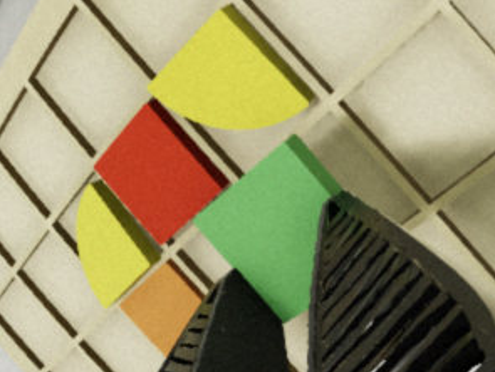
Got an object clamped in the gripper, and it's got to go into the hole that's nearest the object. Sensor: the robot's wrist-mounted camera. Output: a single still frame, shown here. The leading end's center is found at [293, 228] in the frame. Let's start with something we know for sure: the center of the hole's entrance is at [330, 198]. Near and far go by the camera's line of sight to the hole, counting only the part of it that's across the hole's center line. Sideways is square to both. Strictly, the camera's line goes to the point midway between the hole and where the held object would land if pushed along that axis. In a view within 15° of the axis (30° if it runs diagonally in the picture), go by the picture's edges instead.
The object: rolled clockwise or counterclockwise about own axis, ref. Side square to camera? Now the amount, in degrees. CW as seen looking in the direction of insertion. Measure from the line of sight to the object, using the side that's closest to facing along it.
Clockwise, 11 degrees

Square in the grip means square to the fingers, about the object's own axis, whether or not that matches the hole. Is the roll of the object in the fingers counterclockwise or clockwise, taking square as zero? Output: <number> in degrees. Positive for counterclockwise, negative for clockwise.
0

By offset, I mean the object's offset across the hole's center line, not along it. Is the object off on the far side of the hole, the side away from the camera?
No

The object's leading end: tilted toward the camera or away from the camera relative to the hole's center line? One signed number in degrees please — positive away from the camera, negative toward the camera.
+1
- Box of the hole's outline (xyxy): [245, 108, 422, 278]
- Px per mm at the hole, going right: 4.7
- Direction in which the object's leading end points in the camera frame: [0.34, -0.33, 0.88]
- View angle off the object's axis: 35 degrees
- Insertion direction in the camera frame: [0.35, -0.34, 0.87]
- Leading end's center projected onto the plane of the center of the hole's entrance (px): [329, 185]
